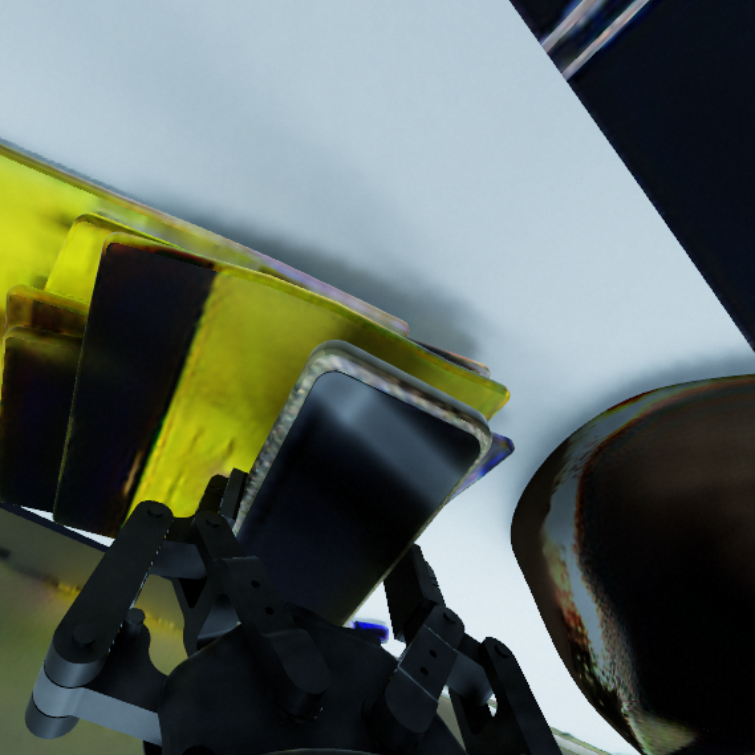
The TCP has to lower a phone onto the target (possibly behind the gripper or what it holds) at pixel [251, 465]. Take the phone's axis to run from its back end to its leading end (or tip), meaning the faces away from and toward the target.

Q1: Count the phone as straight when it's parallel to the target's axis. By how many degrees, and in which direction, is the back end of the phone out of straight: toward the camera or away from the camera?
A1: 10°, toward the camera

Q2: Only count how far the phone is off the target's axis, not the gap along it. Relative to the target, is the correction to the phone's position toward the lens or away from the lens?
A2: Away from the lens

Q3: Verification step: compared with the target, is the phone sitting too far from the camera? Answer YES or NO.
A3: NO

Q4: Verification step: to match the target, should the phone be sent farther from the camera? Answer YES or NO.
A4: YES

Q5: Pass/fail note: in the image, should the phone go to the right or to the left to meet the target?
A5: To the left

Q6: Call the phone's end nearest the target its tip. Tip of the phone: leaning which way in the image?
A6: Right

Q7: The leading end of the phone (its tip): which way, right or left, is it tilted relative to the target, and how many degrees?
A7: Right, 5°

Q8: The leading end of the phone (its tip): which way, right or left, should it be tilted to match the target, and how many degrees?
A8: Left, 5°
